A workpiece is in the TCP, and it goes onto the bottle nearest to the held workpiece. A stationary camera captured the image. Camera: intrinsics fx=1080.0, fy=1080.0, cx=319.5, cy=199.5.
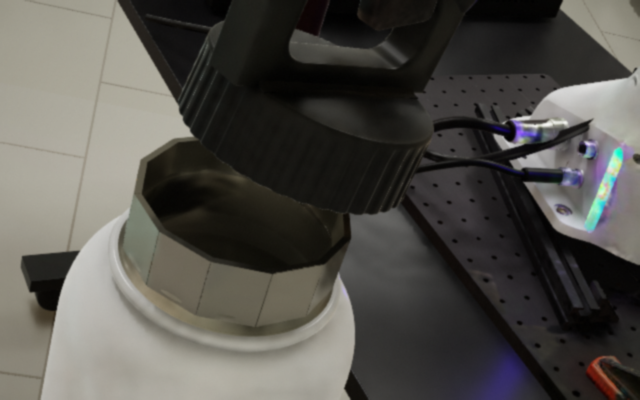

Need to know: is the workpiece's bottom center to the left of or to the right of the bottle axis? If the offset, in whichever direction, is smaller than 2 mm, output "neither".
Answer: right
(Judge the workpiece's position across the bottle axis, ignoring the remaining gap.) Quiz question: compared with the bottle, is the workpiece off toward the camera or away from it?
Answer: Away from it
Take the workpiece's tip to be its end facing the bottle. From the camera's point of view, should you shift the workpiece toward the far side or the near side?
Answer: The near side
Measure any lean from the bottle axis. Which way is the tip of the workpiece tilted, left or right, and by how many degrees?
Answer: Left, 7 degrees
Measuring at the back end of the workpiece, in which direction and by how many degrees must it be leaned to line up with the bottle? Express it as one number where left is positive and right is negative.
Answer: +7°
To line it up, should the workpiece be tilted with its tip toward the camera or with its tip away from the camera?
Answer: Tilt it 9° with its tip away from the camera.
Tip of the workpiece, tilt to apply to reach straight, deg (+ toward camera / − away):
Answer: -9°
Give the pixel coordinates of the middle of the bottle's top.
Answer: (246, 198)
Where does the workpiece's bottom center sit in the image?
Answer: (293, 145)
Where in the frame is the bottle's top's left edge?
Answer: (138, 165)
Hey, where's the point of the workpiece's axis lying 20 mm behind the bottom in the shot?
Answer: (322, 84)
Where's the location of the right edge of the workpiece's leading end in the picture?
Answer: (404, 194)
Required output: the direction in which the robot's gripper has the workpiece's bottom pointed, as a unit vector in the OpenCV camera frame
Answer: [-0.40, 0.82, 0.41]
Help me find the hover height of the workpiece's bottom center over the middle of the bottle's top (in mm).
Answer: 13.3
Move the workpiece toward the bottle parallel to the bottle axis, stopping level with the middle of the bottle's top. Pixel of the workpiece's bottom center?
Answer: (281, 183)
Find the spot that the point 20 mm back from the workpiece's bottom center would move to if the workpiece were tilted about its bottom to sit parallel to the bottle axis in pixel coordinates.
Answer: (312, 85)
